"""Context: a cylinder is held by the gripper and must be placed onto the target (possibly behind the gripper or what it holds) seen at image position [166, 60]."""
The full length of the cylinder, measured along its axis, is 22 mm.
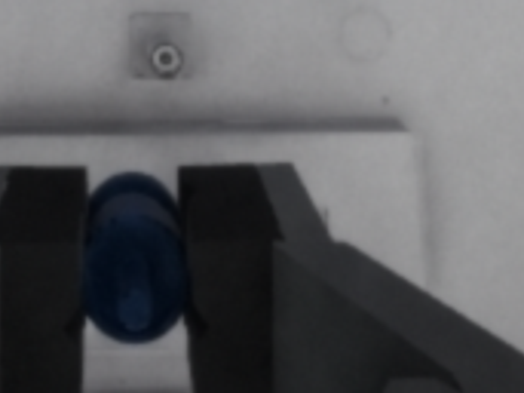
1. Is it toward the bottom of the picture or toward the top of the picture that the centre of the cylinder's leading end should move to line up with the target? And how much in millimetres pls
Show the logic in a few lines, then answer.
Leading end at (131, 227), target at (166, 60)
Gap along the axis ≈ 69.2 mm
Pushed straight on, it lands at (122, 89)
Its miss has a component of 29.3 px toward the bottom of the picture
Scale that way ≈ 4.17 px/mm
Offset = 29.3 / 4.17 = 7.0 mm
Answer: Up, 7.0 mm
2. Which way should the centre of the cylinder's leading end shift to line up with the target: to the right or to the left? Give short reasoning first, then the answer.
Leading end at (131, 227), target at (166, 60)
Gap along the axis ≈ 69.2 mm
Pushed straight on, it lands at (122, 89)
Its miss has a component of 44.8 px to the left
Scale that way ≈ 3.96 px/mm
Offset = 44.8 / 3.96 = 11.3 mm
Answer: Right
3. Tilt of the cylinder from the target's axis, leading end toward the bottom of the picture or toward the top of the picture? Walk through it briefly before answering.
Leading end at (131, 227)
20 mm back along its center line: (133, 300)
If it were straight, that would be at (137, 320)
The difference has a component of 19.5 px toward the top of the picture
At about 10.26 px/mm, that's 19.5 / 10.26 = 1.9 mm
Its back end leans asin(1.9 / 20) = 5° that way, so its leading end points toward the bottom of the picture
Answer: Down
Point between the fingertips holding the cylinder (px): (133, 212)
